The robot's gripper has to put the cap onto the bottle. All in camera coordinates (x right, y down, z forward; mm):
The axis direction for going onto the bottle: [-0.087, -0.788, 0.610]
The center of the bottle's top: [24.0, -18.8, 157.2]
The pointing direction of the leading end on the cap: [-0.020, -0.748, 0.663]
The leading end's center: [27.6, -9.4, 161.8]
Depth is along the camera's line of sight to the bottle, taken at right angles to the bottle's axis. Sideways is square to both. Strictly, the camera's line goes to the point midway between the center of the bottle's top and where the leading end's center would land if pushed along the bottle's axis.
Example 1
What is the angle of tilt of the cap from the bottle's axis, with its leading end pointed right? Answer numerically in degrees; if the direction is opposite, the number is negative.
3

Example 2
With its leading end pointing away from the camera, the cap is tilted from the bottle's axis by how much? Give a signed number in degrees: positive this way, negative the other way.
5

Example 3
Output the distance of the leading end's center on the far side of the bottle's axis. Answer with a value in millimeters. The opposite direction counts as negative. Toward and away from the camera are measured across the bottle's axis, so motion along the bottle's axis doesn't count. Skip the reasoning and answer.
9.9

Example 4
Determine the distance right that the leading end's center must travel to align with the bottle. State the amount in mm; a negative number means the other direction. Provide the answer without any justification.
-0.3
